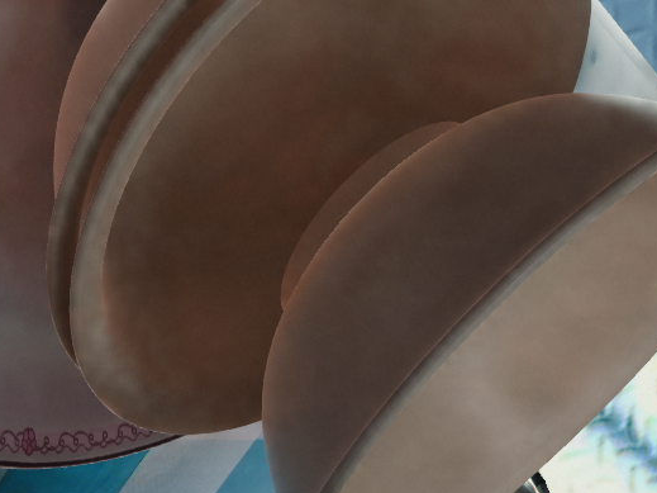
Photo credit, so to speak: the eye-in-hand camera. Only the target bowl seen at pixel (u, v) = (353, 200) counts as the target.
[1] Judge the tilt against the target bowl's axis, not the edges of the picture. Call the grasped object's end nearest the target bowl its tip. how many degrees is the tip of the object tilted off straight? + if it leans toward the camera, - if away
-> +4°

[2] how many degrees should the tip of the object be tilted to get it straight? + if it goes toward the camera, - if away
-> -4°

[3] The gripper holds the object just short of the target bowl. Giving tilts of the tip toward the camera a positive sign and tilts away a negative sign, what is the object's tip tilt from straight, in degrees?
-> +4°

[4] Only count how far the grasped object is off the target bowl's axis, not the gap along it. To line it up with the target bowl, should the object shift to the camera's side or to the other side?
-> the camera's side

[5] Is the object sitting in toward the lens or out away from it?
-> out

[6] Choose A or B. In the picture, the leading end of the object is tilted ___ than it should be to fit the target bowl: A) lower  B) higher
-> B

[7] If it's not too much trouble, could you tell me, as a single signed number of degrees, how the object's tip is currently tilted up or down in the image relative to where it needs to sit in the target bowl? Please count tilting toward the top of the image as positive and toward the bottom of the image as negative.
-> +2°
